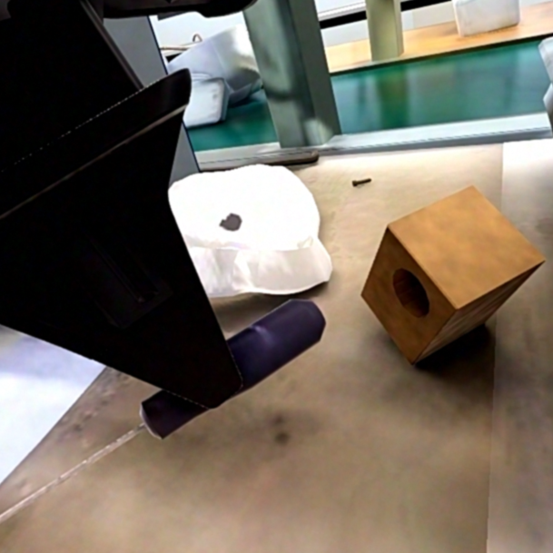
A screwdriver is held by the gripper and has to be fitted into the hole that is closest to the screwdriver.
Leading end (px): [316, 313]
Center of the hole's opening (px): [410, 293]
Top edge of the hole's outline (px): [396, 269]
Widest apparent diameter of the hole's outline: 56 px
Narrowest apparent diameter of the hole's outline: 27 px
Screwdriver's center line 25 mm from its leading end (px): [248, 358]
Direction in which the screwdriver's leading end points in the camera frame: [0.82, -0.50, 0.29]
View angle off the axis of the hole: 61°
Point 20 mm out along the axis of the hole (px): [356, 321]
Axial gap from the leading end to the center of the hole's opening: 27.8 mm
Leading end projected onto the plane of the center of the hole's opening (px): [389, 276]
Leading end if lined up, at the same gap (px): [334, 332]
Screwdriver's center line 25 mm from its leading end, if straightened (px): [243, 349]
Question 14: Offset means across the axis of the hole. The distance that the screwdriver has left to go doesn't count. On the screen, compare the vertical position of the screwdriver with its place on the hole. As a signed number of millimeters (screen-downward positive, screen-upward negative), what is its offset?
-7.6 mm
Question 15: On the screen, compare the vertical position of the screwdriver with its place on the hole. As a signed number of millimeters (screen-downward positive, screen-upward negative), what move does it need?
+7.6 mm
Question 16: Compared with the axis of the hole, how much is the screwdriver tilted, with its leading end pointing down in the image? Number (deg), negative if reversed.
-6
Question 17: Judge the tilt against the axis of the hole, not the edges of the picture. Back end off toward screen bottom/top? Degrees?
Toward screen bottom, 6°
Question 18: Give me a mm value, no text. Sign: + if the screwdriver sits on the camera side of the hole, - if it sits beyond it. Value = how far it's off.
-6.8
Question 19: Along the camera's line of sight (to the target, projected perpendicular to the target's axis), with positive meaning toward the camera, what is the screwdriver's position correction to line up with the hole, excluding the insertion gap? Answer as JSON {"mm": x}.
{"mm": 6.8}
